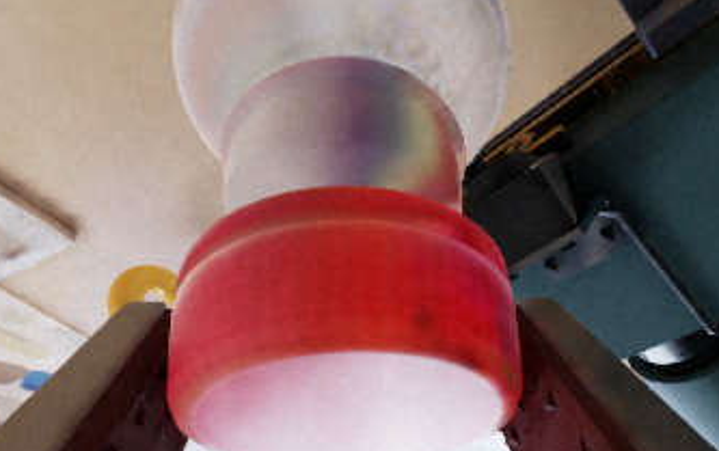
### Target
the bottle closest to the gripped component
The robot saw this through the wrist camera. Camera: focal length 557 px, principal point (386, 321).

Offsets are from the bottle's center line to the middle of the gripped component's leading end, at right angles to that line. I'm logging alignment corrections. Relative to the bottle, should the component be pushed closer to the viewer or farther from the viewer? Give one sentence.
It should be pushed farther from the viewer.
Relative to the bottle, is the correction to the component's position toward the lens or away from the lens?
Away from the lens
